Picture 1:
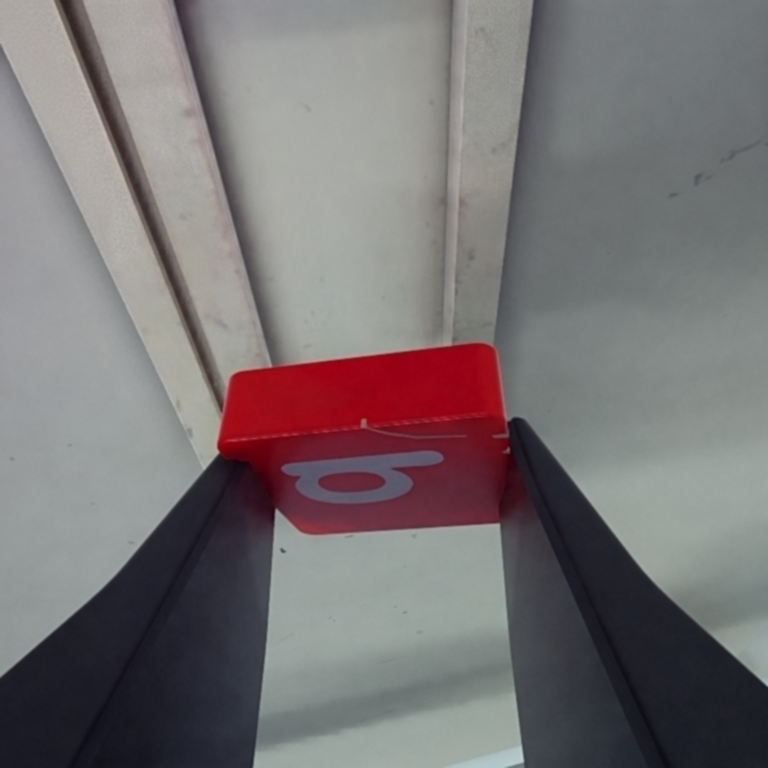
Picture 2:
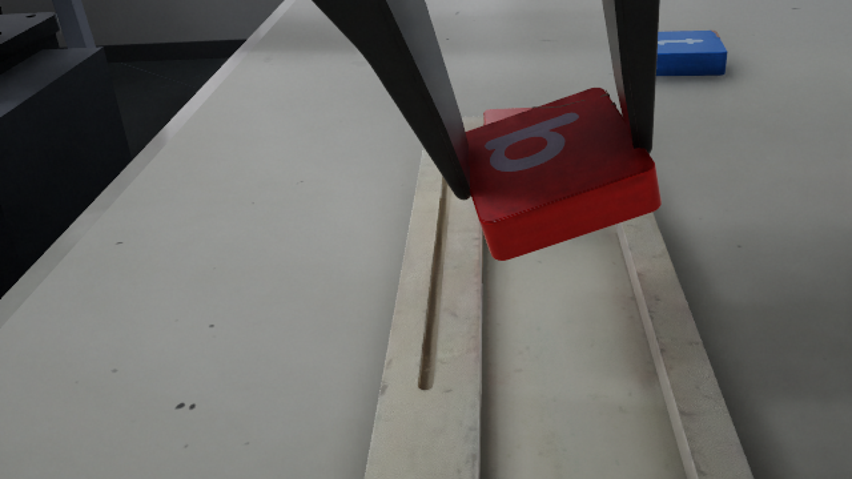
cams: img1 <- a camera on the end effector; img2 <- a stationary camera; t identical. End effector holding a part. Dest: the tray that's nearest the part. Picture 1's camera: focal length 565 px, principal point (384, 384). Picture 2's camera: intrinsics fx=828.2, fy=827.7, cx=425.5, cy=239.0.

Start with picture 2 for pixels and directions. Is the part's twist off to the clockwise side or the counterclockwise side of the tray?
counterclockwise

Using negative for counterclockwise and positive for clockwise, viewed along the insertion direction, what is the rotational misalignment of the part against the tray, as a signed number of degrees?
-10°

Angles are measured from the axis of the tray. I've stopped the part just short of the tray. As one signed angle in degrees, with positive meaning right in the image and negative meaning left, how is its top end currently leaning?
-12°

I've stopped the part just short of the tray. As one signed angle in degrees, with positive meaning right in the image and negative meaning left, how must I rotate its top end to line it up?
12°

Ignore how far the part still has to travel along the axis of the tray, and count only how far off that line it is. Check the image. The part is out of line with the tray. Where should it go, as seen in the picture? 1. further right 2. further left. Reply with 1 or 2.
1

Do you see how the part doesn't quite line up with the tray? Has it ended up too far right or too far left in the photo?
It's ended up too far left.

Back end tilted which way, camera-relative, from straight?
Toward the camera.

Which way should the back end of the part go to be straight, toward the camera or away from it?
Away from the camera, by 12°.

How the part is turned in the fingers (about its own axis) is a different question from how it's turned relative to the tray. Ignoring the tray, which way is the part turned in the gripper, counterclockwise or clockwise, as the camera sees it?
It's turned counterclockwise in the gripper.

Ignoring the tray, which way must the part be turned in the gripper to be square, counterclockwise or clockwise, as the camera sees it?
It must be turned clockwise in the gripper.
